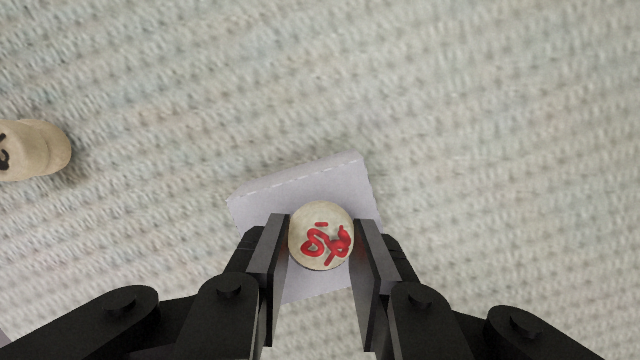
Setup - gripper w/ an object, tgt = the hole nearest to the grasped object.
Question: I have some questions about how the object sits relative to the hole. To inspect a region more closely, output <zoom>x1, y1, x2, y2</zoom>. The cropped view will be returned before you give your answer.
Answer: <zoom>250, 160, 400, 310</zoom>
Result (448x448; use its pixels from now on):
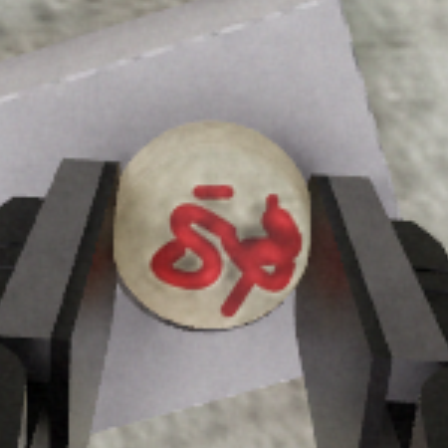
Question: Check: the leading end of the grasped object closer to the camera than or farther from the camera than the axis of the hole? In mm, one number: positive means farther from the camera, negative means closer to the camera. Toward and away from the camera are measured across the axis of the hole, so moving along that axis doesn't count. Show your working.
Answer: Leading end at [211, 204], hole at [207, 241]
Gap along the axis ≈ 1.7 mm
Pushed straight in, it lands at [211, 199]
Its miss has a component of 42.0 px closer to the camera
Scale that way ≈ 6.98 px/mm
Offset = 42.0 / 6.98 = 6.0 mm
Final answer: -6.0
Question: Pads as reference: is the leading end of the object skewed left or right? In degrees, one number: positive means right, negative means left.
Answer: 0
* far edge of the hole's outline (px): [207, 332]
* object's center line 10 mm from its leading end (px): [211, 240]
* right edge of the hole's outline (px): [310, 241]
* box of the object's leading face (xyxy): [119, 117, 302, 287]
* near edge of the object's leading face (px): [210, 117]
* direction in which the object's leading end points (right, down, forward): [0.00, -0.24, 0.97]
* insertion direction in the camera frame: [0.00, -0.24, 0.97]
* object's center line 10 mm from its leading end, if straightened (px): [211, 239]
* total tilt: 0°
